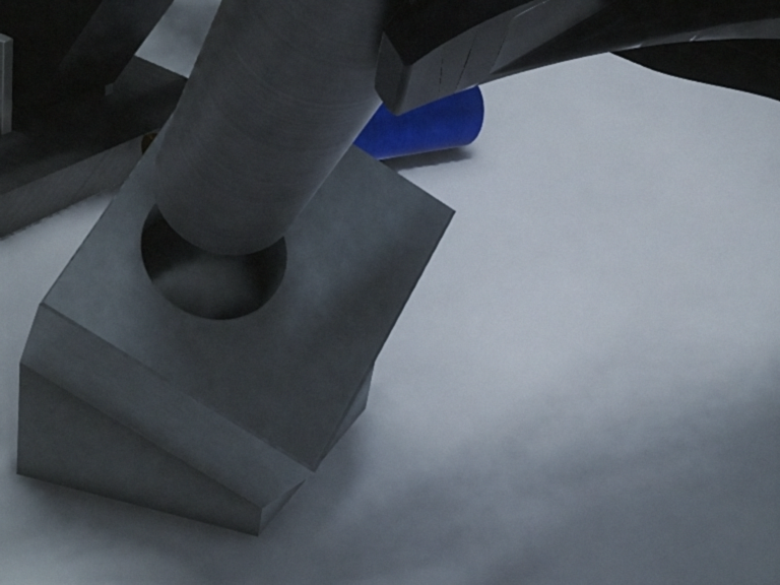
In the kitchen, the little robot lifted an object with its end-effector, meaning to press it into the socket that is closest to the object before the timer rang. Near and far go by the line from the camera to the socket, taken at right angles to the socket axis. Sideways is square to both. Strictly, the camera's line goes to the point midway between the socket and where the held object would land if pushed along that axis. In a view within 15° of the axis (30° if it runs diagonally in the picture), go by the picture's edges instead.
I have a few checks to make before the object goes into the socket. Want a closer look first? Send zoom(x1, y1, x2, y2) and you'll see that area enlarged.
zoom(50, 0, 530, 480)
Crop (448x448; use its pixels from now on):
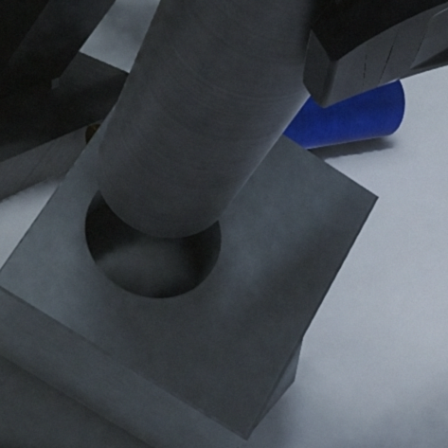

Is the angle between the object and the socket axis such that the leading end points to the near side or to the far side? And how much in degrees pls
1 degree to the far side

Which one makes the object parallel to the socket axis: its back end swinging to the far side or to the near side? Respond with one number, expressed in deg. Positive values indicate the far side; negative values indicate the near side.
1

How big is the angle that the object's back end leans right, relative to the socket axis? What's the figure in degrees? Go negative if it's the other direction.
0

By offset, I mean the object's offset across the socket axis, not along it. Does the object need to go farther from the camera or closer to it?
Closer to the camera, by 5.6 mm.

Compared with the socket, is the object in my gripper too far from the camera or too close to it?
It's too far from the camera.
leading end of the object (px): (164, 174)
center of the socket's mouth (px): (154, 232)
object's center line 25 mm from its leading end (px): (194, 121)
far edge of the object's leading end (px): (196, 122)
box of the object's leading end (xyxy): [93, 110, 231, 240]
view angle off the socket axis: 24 degrees
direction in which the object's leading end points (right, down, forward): [-0.33, 0.31, 0.89]

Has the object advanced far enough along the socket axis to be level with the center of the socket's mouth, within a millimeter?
no
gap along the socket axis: 13.9 mm
